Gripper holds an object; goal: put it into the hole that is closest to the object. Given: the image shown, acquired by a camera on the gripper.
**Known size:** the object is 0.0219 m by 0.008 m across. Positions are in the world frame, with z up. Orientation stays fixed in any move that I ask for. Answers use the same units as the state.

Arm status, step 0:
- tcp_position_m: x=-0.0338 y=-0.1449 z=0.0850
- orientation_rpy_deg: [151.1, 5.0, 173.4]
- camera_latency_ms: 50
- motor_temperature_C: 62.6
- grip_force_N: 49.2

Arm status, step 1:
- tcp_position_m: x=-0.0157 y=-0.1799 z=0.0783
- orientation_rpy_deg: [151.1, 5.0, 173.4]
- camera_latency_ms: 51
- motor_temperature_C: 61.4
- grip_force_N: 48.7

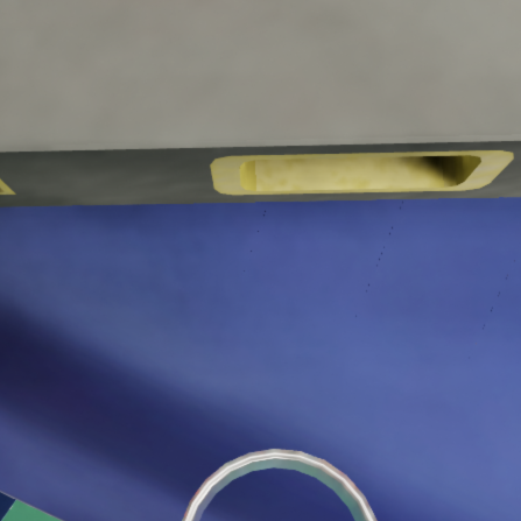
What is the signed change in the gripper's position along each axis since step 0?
x=0.0181 y=-0.0350 z=-0.0067
